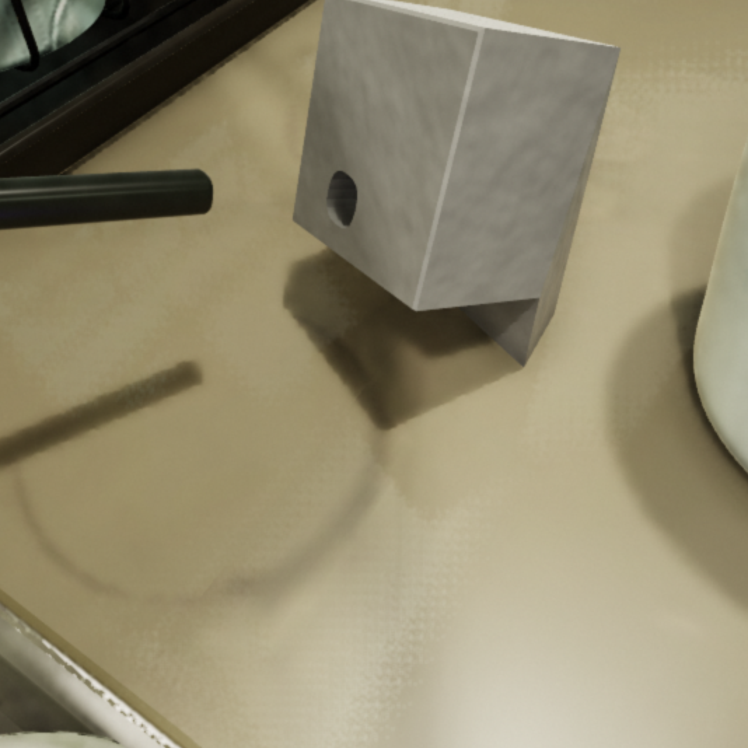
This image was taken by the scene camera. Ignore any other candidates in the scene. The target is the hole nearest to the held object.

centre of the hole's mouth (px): x=341, y=199
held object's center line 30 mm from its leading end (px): x=34, y=202
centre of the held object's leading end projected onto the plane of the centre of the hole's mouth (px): x=330, y=190

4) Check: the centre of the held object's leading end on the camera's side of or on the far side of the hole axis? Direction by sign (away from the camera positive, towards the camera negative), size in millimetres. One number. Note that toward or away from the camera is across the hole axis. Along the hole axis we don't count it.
4

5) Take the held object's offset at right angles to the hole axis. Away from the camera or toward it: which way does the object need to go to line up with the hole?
toward

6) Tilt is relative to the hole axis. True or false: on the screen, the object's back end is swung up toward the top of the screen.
False

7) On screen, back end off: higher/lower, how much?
Lower, 3°

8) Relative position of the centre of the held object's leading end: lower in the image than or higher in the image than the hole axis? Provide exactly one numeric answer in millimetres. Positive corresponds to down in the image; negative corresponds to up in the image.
-2

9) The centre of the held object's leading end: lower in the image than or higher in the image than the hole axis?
higher
